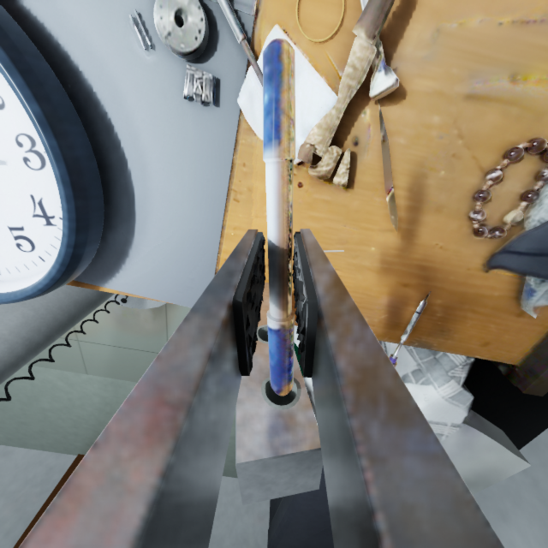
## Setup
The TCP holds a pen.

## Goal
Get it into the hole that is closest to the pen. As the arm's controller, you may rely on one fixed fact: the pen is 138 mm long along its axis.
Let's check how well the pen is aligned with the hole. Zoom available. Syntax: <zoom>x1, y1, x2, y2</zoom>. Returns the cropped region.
<zoom>220, 320, 360, 460</zoom>
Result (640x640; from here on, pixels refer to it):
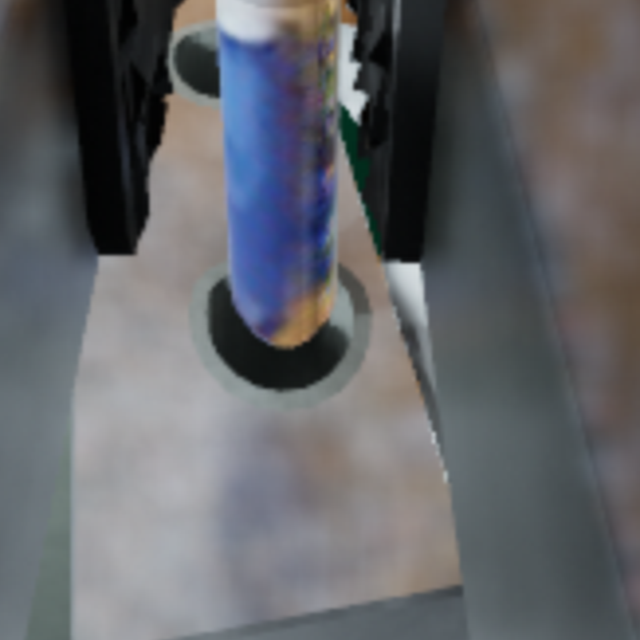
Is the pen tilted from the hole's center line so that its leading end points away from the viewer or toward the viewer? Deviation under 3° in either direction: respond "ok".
Toward
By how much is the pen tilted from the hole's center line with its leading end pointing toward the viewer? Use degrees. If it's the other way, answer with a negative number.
4.3
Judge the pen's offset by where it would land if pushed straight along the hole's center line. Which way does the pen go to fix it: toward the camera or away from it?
Away from the camera, 3.5 mm.
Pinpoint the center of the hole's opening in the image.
[278, 317]
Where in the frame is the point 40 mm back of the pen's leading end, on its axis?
[280, 24]
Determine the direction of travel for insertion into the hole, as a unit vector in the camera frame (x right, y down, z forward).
[0.02, 0.89, 0.45]
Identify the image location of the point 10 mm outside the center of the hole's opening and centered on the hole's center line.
[278, 259]
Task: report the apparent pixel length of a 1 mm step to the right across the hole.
8.4
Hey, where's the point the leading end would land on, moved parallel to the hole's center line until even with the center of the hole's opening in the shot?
[283, 344]
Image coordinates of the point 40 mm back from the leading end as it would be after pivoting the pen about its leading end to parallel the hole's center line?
[282, 43]
